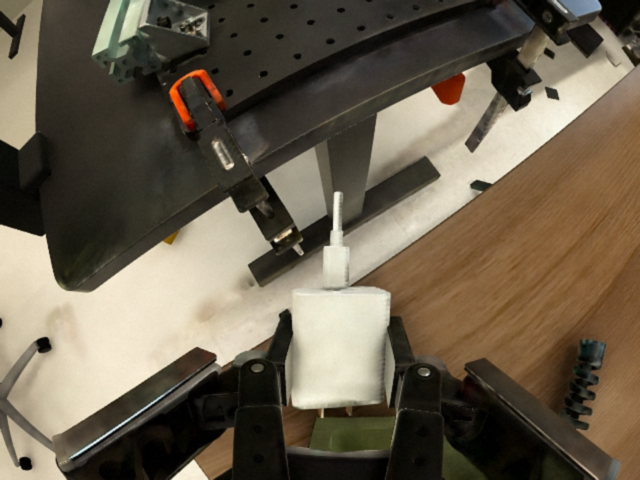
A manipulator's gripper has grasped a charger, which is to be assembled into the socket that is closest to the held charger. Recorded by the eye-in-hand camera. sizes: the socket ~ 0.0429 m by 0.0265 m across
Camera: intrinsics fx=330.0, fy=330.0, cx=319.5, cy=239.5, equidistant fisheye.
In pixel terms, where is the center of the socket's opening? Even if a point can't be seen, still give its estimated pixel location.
[375, 439]
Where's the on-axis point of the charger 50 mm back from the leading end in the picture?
[338, 305]
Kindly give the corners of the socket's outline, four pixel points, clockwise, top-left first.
[330, 429], [415, 427], [427, 447], [328, 451]
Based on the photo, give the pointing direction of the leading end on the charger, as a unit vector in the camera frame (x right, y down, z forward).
[-0.02, 1.00, -0.06]
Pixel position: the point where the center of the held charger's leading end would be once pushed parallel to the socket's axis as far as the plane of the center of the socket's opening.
[334, 442]
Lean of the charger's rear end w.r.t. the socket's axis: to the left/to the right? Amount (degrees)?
Right, 1.6 degrees
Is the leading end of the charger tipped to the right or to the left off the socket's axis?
Left
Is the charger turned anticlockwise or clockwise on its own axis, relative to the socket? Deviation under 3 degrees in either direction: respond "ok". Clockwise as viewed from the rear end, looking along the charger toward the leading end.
Anticlockwise
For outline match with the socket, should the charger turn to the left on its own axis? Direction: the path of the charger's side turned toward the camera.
Yes
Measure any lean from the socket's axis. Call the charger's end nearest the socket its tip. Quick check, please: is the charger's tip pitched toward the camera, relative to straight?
No
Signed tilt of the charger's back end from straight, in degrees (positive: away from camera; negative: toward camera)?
-7.7°
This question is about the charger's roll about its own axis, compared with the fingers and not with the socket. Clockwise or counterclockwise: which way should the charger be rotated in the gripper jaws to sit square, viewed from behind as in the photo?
Clockwise
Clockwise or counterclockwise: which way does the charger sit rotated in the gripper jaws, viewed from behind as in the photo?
Counterclockwise
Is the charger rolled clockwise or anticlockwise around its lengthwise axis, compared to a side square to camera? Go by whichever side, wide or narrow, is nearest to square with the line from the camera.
Anticlockwise
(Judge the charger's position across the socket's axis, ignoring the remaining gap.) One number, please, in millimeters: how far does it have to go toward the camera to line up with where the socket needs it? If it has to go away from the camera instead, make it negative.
-5.0 mm
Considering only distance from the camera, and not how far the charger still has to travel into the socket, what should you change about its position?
Move it farther from the camera
